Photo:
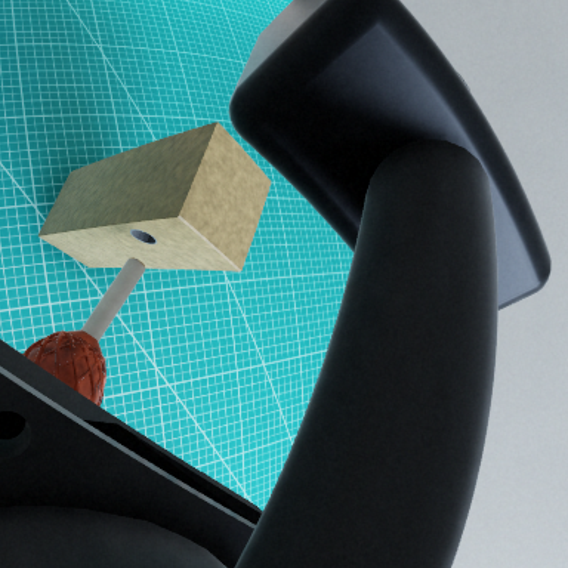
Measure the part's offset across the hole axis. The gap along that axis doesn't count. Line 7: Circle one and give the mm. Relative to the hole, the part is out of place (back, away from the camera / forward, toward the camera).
Forward, toward the camera, 3.4 mm
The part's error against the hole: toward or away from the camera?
Toward
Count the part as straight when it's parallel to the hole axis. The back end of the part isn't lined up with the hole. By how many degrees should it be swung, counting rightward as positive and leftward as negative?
+9°
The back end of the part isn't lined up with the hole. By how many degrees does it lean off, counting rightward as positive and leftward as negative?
-9°
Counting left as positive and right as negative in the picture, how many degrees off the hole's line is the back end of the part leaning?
9°
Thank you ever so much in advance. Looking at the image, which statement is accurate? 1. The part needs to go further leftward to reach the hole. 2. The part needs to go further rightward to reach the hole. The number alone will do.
1
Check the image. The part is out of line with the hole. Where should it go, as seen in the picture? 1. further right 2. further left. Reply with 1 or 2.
2
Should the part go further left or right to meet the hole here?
left
